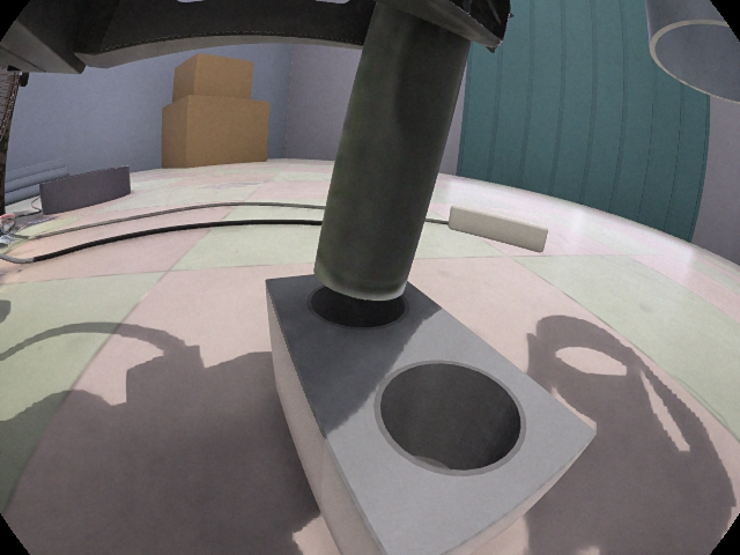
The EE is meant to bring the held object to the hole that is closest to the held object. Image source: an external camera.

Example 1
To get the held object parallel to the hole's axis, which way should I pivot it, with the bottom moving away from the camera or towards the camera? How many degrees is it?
Away, 1°
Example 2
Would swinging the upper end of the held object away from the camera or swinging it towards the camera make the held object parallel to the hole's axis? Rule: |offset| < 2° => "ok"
ok
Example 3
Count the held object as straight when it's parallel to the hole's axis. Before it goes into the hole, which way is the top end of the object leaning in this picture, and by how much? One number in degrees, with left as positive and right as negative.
-9°
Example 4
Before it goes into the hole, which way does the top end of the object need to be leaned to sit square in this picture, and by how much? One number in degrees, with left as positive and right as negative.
9°
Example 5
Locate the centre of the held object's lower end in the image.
(359, 278)
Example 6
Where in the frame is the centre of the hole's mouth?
(358, 301)
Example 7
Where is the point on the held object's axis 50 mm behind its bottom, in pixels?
(409, 74)
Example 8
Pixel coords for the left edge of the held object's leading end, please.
(314, 268)
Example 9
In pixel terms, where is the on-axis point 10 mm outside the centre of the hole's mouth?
(360, 265)
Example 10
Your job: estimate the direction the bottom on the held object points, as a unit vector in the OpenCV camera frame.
[-0.23, 0.90, 0.38]
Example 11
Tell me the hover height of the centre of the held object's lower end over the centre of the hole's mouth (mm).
6.5 mm
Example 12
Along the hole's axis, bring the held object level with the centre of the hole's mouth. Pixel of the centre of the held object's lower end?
(357, 301)
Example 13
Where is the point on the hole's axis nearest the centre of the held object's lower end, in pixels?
(359, 278)
